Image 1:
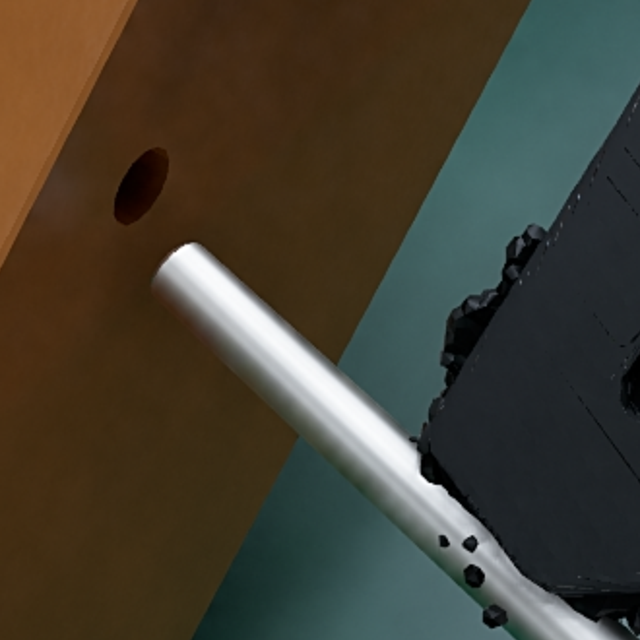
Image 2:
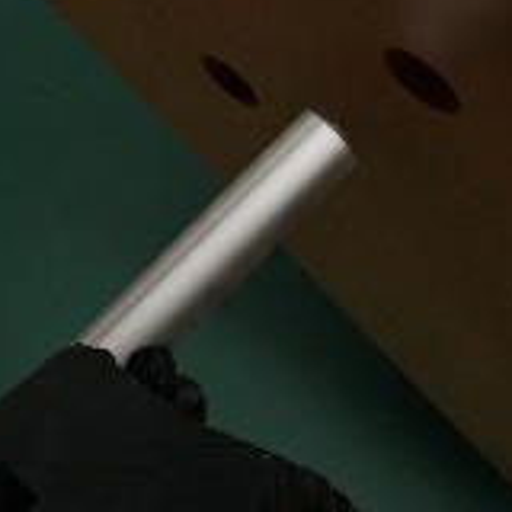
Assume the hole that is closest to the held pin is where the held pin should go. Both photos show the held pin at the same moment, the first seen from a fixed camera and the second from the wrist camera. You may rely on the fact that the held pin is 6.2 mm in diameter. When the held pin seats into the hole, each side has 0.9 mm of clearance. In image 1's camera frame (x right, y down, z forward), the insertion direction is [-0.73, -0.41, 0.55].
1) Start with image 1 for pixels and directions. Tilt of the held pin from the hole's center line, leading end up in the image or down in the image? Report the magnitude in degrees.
Up, 11°
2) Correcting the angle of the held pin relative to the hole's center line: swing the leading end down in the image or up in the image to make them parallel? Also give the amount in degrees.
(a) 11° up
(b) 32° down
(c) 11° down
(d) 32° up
c
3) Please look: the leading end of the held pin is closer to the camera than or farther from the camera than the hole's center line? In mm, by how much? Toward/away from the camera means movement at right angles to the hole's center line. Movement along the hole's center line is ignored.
0 mm
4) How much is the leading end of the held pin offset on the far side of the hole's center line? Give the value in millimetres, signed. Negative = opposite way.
0
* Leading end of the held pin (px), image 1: (172, 265)
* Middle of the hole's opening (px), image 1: (141, 186)
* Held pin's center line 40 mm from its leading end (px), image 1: (538, 604)
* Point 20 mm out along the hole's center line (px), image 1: (326, 292)
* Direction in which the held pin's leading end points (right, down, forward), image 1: [-0.62, -0.57, 0.54]
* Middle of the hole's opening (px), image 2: (421, 81)
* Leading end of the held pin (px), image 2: (337, 130)
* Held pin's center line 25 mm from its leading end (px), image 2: (121, 348)
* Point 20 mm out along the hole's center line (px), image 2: (268, 264)
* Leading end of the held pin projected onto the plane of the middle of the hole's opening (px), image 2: (386, 72)
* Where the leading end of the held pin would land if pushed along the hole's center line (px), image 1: (113, 230)
